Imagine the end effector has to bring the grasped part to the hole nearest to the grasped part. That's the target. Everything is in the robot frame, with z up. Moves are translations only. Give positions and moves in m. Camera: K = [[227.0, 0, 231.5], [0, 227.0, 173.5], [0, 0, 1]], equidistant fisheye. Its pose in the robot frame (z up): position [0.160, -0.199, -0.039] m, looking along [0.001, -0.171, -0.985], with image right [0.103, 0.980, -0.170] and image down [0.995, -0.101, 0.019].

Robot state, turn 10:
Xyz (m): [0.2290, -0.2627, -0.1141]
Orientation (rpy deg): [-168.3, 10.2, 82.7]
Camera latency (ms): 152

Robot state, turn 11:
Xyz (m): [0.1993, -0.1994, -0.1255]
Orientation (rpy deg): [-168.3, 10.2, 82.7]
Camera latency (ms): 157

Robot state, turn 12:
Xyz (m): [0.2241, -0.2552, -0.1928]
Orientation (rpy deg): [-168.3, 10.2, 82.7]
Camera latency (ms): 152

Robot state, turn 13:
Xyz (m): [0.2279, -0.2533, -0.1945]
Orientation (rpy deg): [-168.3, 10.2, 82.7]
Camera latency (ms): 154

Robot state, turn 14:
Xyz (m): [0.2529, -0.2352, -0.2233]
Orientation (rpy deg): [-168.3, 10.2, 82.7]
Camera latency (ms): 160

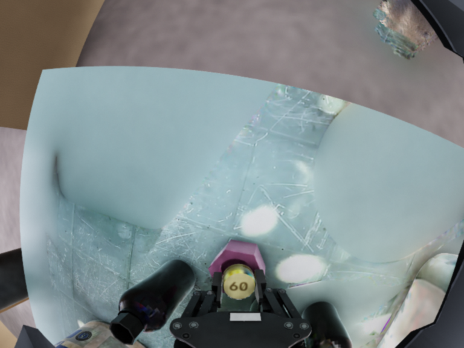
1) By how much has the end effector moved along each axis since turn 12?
[0.0288, 0.0200, -0.0305]
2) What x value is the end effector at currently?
0.2529
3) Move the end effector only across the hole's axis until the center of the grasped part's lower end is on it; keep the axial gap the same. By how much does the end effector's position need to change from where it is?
[-0.0002, -0.0031, 0.0000]
